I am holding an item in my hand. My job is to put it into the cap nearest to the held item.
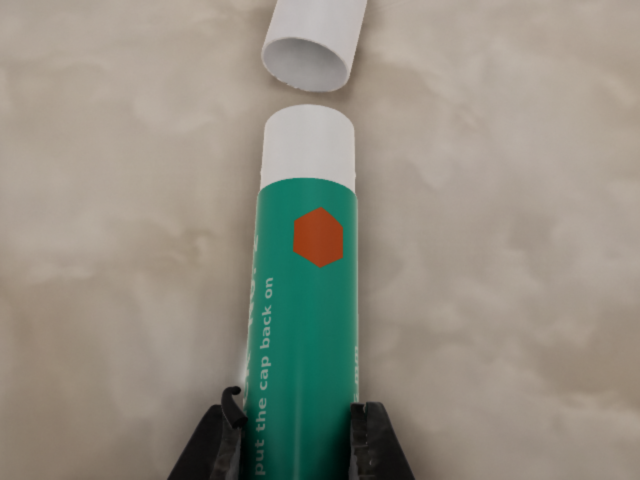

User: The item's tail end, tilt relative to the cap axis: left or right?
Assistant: right

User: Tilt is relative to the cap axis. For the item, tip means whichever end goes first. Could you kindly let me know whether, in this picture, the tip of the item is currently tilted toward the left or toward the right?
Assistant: The tip is tilted toward the left.

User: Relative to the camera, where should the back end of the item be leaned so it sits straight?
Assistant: Away from the camera

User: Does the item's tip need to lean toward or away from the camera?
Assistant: It needs to lean toward the camera.

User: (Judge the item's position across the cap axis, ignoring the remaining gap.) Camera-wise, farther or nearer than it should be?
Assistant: Nearer

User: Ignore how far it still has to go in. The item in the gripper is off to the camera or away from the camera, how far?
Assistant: To the camera, 4.2 mm.

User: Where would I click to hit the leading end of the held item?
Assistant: [309, 130]

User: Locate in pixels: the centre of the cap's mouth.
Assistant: [305, 66]

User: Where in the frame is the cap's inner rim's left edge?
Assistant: [263, 54]

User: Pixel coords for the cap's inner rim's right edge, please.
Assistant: [346, 78]

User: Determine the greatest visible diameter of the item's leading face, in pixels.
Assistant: 89

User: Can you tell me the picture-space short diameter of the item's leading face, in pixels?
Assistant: 50

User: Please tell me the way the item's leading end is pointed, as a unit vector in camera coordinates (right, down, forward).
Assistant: [0.02, -0.92, 0.39]

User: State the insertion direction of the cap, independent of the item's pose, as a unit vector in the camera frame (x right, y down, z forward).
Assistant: [0.22, -0.93, 0.30]

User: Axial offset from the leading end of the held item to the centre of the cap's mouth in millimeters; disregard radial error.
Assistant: 16.4 mm

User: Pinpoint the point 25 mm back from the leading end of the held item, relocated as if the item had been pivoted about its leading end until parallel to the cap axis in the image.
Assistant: [278, 246]

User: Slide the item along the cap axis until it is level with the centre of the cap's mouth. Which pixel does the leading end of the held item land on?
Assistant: [327, 61]
